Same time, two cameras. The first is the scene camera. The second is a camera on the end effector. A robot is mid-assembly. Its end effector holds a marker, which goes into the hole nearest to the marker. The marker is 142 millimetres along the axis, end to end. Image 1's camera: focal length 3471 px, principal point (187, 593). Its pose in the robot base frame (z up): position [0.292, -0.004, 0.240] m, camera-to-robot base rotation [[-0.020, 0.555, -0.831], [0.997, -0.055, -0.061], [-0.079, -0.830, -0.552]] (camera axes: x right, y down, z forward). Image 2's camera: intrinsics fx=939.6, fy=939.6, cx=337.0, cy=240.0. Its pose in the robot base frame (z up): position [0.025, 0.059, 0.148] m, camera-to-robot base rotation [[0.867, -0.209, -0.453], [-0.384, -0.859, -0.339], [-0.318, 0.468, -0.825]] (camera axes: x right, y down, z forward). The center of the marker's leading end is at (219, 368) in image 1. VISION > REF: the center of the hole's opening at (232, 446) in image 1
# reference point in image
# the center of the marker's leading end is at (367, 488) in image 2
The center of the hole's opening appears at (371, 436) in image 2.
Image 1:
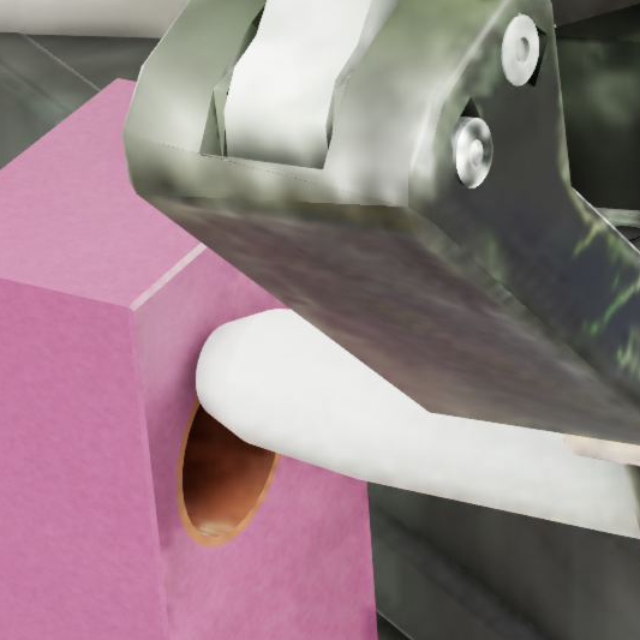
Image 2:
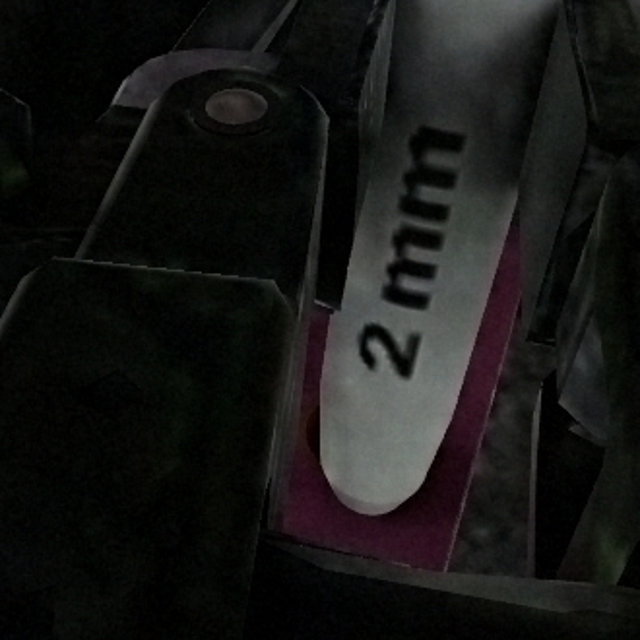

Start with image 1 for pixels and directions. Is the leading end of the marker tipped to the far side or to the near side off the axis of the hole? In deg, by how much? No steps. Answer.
far side, 4°
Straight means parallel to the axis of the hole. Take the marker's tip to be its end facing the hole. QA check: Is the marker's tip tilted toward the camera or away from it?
The tip is tilted 4° away from the camera.
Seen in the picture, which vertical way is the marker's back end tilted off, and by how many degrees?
Up, 3°
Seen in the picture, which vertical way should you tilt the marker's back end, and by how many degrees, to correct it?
Down, 3°
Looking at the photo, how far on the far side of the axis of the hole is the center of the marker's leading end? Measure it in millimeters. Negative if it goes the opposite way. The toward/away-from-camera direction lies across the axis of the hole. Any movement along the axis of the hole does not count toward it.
-9.3
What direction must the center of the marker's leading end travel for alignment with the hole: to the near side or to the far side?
far side
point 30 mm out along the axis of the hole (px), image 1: (466, 505)
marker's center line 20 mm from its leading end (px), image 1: (373, 395)
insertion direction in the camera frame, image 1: [-0.85, -0.23, 0.47]
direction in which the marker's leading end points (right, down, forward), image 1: [-0.83, -0.18, 0.53]
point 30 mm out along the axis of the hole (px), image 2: (397, 284)
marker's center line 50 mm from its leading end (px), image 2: (420, 217)
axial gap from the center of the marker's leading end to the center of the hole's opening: 1.0 mm
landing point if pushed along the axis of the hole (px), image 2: (366, 493)
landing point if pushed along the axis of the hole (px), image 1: (211, 366)
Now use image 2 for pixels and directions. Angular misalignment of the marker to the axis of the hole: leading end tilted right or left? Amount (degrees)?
left, 1°
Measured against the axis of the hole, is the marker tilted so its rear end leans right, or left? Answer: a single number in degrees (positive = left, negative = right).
-1
